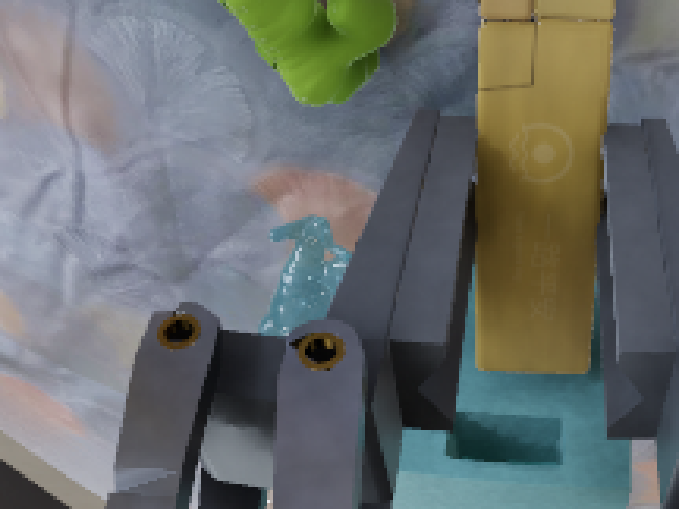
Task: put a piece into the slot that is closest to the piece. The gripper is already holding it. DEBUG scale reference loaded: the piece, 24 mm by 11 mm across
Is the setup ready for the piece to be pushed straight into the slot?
No. Swing the piece's tail end 2° left and 20° towards the camera, pivoting on its leading end. Turn it 4° clockwise, as seen from its tail end. Move the piece 6 mm left and 15 mm towards the camera. Then guide it straight in.
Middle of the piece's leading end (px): (532, 361)
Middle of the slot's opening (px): (506, 438)
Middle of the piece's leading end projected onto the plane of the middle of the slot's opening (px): (532, 381)
